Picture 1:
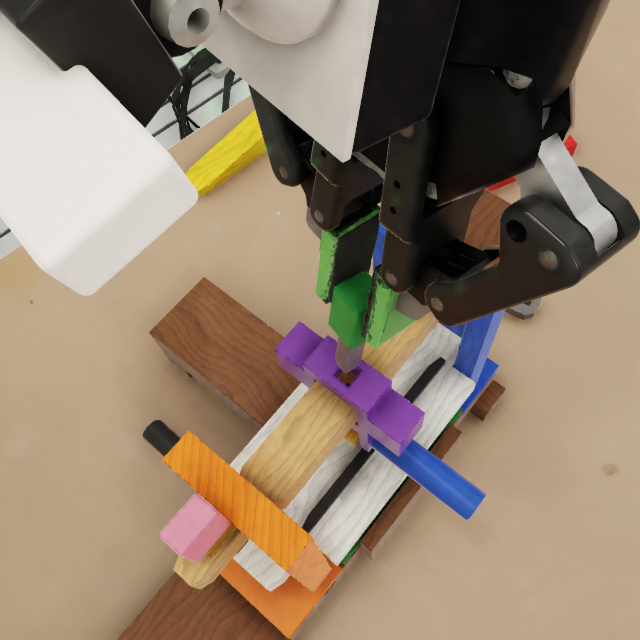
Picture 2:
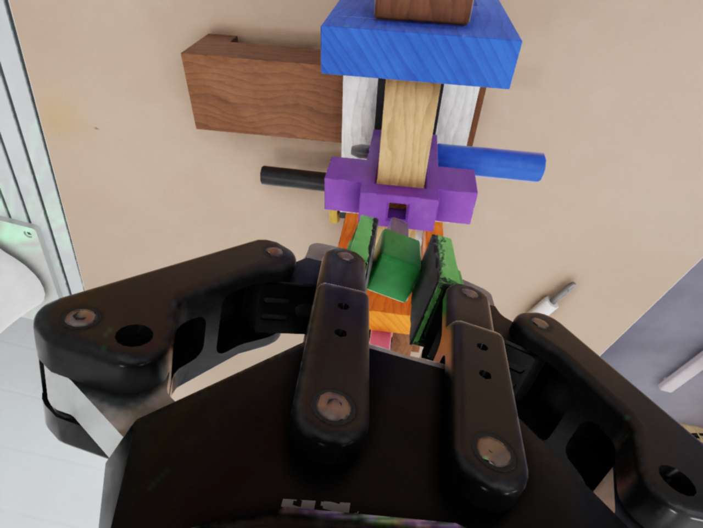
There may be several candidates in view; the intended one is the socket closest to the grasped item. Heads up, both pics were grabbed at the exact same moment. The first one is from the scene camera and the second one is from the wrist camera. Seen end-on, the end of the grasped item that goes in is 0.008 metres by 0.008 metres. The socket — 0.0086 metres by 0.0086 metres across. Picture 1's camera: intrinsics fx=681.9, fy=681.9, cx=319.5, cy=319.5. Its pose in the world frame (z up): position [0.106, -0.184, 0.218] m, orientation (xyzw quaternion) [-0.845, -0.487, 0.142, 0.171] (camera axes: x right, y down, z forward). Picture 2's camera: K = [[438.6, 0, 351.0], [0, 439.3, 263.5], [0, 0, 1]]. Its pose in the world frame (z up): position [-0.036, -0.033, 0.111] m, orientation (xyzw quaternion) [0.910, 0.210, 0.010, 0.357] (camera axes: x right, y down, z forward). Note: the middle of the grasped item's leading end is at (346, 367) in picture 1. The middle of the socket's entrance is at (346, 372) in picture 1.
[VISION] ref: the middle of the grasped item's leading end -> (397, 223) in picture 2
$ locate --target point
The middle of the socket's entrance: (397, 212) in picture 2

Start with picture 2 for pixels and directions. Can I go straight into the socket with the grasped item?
No. Swing the grasped item's tail end 14 degrees away from the camera, pivoting on its leading end. Twist it 16 degrees counterclockwise, as seen from its tail end. Then push it straight in.

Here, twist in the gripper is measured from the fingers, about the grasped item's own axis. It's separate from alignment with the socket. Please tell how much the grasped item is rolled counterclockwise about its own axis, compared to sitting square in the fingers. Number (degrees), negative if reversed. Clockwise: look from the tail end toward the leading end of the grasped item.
-6
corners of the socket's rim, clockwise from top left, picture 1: (344, 358), (361, 371), (348, 386), (331, 374)
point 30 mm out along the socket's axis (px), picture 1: (343, 345)
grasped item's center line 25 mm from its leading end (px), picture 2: (395, 247)
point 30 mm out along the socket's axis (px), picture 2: (393, 253)
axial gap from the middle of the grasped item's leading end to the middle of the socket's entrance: 8 mm
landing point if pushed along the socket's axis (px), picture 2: (398, 213)
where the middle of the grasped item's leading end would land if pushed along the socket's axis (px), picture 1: (346, 374)

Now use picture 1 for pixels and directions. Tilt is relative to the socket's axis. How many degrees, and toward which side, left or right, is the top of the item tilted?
10 degrees, right

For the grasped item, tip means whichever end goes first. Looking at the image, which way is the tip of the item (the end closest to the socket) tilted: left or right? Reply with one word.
left
